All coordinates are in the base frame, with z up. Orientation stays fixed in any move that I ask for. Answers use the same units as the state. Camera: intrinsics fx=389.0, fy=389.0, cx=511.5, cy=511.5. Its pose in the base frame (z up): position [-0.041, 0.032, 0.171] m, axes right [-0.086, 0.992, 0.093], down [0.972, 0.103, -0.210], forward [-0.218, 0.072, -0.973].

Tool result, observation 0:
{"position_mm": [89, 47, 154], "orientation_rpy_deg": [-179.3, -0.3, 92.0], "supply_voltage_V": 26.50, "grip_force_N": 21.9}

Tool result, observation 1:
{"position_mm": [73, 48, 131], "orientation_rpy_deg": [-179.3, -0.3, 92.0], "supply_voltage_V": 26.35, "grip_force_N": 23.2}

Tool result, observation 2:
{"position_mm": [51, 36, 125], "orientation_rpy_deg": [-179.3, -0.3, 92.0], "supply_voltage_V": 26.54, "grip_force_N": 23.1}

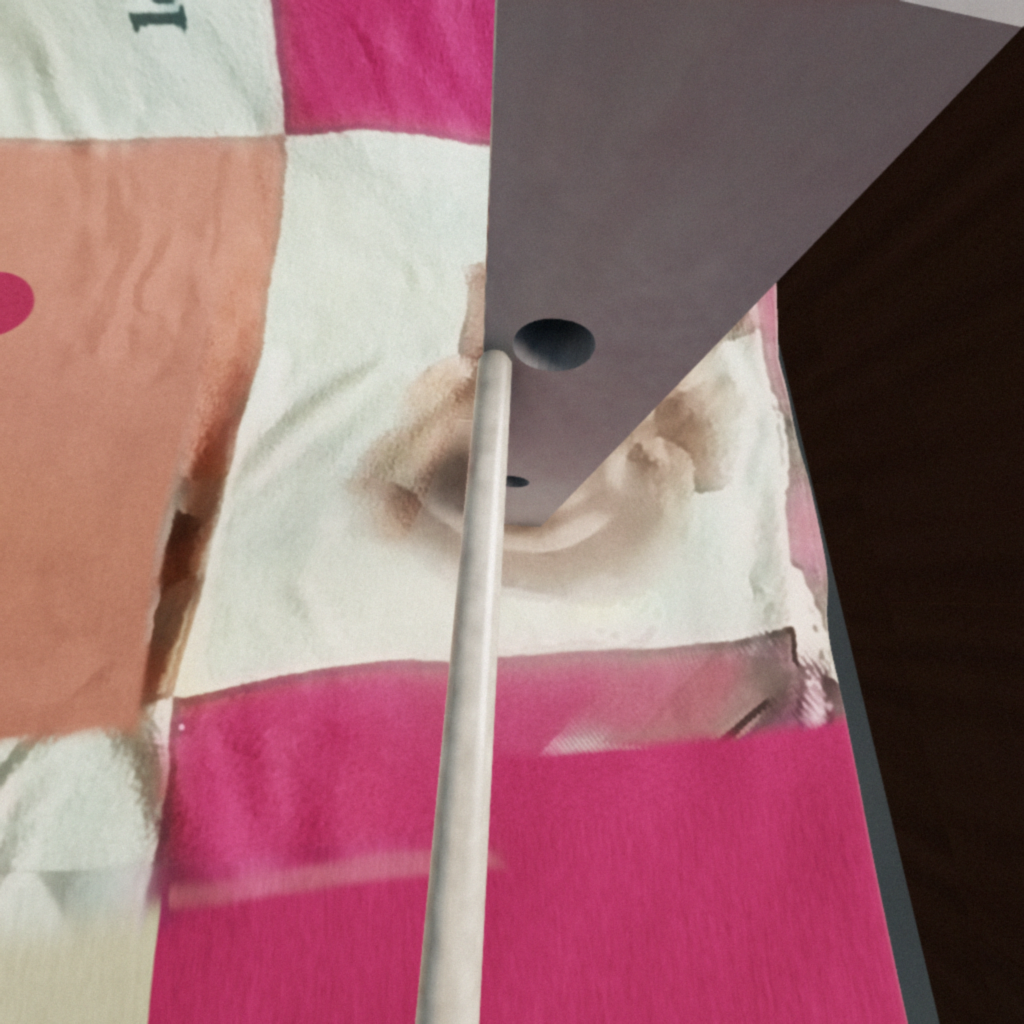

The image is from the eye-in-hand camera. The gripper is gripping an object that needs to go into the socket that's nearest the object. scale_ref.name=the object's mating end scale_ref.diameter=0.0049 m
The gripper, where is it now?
[51, 36, 125]

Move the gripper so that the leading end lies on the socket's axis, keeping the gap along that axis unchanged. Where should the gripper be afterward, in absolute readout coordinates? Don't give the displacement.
[51, 43, 128]
